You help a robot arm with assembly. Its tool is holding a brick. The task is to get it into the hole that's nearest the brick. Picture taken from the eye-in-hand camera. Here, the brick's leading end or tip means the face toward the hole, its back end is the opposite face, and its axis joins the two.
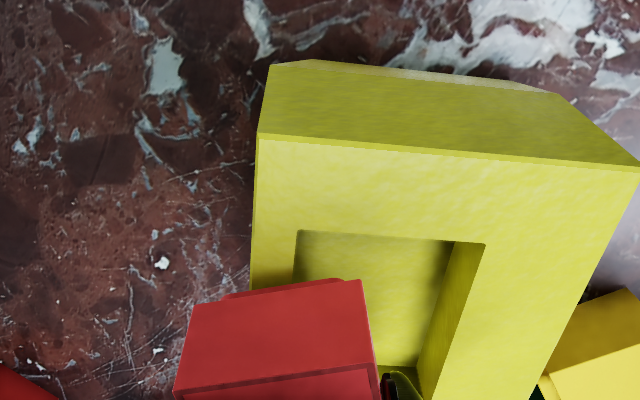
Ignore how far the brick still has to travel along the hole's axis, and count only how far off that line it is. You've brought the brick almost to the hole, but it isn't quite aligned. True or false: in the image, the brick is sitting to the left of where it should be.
True
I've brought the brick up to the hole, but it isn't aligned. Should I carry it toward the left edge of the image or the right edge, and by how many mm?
The right edge, 15.4 mm
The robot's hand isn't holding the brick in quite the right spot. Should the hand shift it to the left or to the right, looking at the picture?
It should shift it to the right.
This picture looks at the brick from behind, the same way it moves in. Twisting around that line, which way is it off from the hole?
Counterclockwise.
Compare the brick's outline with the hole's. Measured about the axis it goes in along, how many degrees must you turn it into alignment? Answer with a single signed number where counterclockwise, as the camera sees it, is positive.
-16 degrees
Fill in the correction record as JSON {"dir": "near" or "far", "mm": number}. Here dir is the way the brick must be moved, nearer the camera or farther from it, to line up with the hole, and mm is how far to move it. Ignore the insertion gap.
{"dir": "near", "mm": 3.3}
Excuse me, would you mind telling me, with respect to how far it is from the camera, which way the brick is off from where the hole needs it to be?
Too far from the camera
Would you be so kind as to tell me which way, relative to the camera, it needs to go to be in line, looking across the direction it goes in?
Toward the camera
